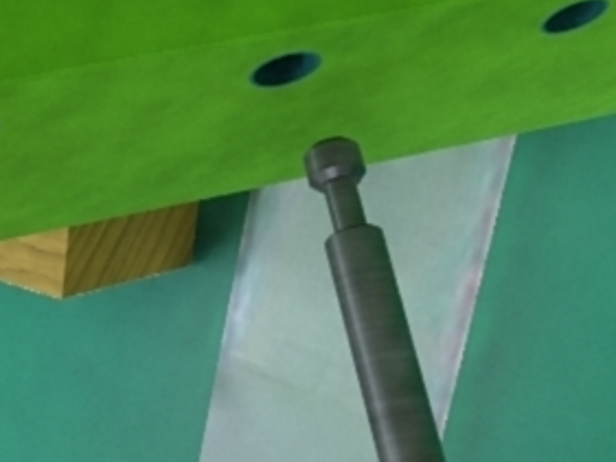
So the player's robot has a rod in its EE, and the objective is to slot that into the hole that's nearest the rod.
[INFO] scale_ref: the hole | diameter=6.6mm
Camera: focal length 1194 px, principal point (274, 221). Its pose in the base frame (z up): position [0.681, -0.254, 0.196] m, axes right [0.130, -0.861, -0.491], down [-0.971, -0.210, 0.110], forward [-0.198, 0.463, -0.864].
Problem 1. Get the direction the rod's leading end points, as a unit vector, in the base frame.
[0.78, 0.54, -0.31]
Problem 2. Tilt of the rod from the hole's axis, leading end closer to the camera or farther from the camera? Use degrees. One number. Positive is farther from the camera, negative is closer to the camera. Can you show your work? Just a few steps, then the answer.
If it were straight, the rod would be seen about 71° from end-on
It's seen about 66° from end-on
Its back end leans 71 - 66 = 5° closer to the camera, so its leading end points farther from the camera
Answer: 5
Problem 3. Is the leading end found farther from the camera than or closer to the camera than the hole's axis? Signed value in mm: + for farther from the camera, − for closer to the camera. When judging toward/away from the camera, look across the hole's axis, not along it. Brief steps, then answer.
Leading end at (329, 146), hole at (285, 70)
Gap along the axis ≈ 7.1 mm
Pushed straight in, it lands at (310, 84)
Its miss has a component of 21.2 px farther from the camera
Scale that way ≈ 3.87 px/mm
Offset = 21.2 / 3.87 = 5.5 mm
Answer: 5.5
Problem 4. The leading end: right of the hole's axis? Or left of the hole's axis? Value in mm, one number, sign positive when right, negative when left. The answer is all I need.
2.0
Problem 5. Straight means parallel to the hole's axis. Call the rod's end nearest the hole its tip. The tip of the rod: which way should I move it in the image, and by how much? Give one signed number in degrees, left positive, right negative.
2°
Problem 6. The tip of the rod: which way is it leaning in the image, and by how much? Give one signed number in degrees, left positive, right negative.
-2°
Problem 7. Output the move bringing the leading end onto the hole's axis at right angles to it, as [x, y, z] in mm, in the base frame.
[1.5, 0.0, 5.6]
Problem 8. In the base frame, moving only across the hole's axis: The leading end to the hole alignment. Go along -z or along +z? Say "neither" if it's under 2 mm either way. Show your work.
Move right ≈ -2.0 mm, along [0.42, -0.79, -0.45]
Move farther from the camera ≈ -5.5 mm, along [-0.42, 0.27, -0.86]
z: -2.0 × -0.45 + -5.5 × -0.86 = 5.6 mm
Answer: +z
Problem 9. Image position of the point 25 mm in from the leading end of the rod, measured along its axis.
(391, 381)
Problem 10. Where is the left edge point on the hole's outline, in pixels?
(253, 80)
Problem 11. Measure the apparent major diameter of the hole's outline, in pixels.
66 px
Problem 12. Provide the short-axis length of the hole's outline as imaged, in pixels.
27 px
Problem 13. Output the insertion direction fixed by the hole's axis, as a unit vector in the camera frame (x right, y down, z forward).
[-0.27, -0.92, 0.29]
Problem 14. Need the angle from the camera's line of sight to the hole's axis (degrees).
67°
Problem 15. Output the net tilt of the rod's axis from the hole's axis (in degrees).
6°
